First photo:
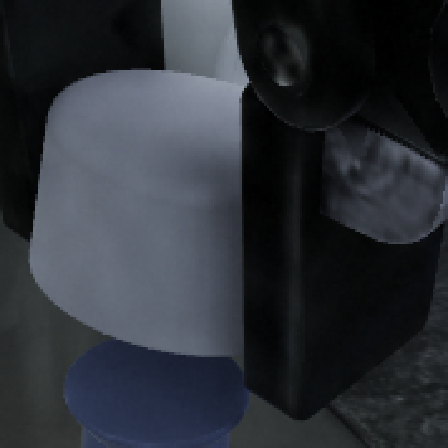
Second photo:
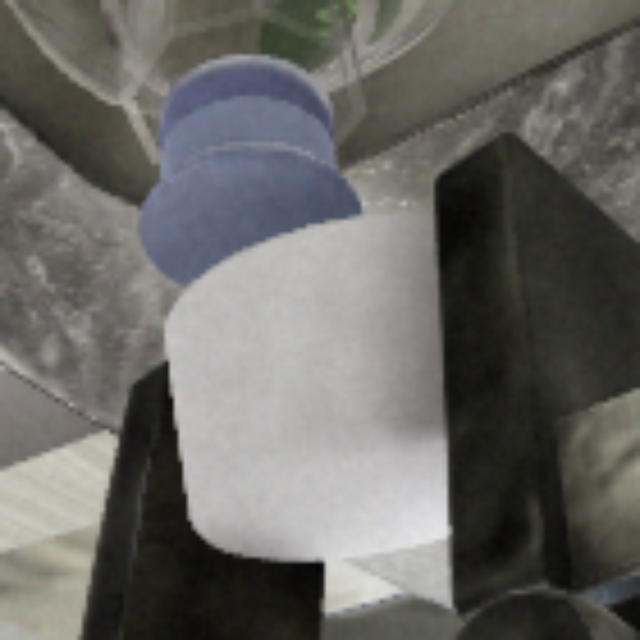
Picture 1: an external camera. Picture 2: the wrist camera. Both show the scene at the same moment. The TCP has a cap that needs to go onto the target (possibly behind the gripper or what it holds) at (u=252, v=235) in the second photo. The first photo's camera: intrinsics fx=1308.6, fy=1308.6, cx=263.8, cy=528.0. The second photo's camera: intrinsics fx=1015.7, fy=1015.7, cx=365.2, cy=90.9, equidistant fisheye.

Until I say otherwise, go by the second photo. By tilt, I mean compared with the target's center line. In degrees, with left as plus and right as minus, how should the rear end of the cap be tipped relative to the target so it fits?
+4°
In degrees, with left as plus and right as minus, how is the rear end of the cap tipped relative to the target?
-4°
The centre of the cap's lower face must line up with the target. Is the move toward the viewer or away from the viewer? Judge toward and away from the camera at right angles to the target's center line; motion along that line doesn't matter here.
Toward
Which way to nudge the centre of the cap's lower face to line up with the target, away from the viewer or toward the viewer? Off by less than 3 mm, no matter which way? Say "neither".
neither
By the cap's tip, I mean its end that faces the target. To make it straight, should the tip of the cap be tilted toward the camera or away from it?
The tip should be tilted 8° away from the camera.
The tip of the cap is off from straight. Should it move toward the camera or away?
away
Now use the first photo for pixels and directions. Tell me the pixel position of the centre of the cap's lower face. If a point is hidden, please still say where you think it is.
(174,278)
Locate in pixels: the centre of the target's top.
(157,384)
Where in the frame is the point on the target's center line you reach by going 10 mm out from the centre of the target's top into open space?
(160,308)
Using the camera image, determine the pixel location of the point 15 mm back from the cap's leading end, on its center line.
(198,152)
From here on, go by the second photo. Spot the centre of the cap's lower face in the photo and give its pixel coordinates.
(349,315)
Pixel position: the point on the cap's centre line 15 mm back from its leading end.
(384,476)
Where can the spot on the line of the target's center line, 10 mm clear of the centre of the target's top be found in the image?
(258,325)
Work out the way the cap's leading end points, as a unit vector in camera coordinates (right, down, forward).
[-0.19, -0.75, 0.63]
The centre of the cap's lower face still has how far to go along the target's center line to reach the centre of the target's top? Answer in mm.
8.8 mm
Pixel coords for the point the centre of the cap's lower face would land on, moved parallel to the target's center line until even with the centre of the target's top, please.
(338,238)
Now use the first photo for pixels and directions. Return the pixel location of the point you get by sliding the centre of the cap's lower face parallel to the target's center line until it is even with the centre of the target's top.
(171,343)
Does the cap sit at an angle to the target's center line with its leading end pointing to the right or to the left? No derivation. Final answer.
Left
